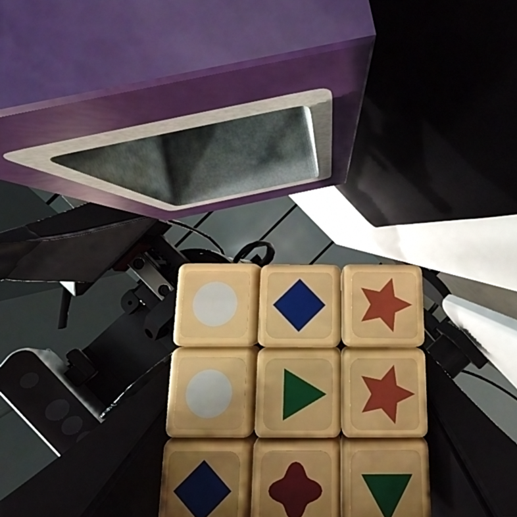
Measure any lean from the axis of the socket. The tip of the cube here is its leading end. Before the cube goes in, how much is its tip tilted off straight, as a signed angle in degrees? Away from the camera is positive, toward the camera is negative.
+6.9°
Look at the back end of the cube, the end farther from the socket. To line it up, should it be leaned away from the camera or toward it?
Away
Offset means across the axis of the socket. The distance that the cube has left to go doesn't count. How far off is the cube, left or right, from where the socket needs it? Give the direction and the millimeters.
19.4 mm right
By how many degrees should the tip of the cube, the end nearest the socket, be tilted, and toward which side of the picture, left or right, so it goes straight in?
13.5° to the left
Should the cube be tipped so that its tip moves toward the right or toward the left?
Its tip should move toward the left.
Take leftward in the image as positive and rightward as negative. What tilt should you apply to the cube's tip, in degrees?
13.5°
